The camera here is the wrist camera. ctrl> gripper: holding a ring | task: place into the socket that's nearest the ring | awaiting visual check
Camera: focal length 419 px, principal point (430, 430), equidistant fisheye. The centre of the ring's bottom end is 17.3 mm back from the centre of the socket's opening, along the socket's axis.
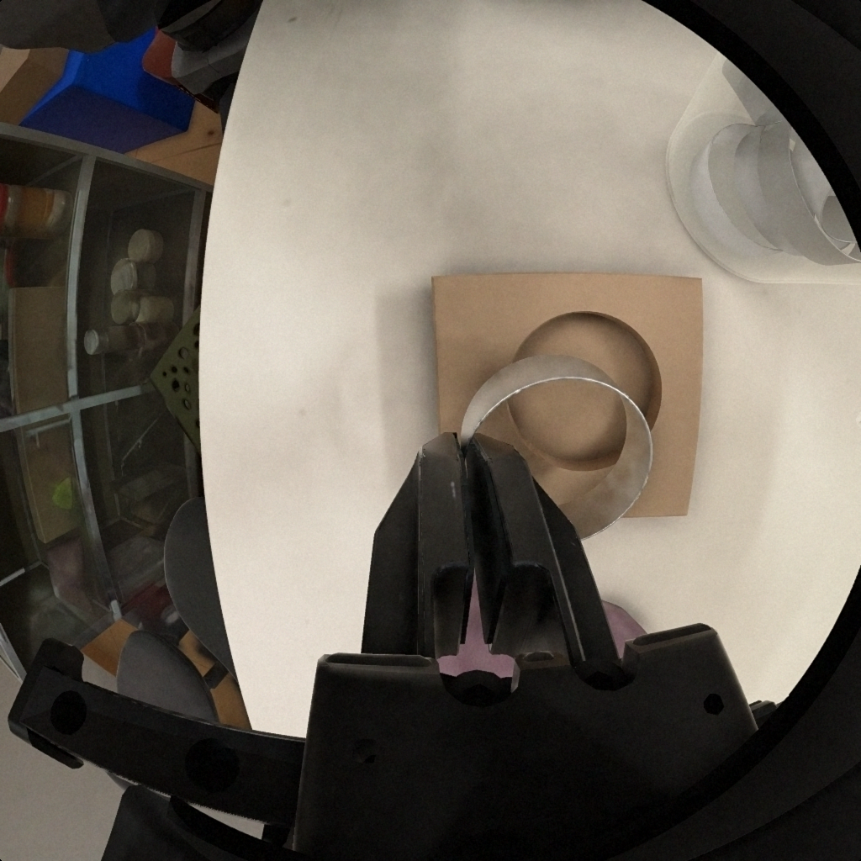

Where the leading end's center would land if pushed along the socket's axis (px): (543, 424)
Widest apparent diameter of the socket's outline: 160 px
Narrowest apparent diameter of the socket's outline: 155 px
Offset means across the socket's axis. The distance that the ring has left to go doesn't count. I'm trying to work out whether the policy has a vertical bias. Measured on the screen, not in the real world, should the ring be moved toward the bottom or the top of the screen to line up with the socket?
Top
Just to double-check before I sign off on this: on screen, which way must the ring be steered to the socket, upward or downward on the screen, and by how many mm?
Upward, 10 mm
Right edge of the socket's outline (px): (661, 397)
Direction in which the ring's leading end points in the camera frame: [0.06, -0.44, 0.89]
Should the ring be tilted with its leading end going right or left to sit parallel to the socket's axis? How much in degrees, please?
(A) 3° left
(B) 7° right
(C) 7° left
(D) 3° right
B
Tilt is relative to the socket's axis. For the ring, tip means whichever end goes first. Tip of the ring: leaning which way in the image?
Left
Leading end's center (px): (547, 438)
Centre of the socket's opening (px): (586, 393)
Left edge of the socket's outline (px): (505, 389)
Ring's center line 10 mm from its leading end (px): (554, 456)
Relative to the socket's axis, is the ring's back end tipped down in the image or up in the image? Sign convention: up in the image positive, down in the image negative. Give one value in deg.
-13
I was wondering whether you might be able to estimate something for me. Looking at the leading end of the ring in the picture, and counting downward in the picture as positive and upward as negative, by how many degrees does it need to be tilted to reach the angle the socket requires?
+13°
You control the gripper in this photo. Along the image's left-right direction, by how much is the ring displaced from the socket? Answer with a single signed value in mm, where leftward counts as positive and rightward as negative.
+13 mm
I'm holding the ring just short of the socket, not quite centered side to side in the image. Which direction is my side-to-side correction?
Rightward.
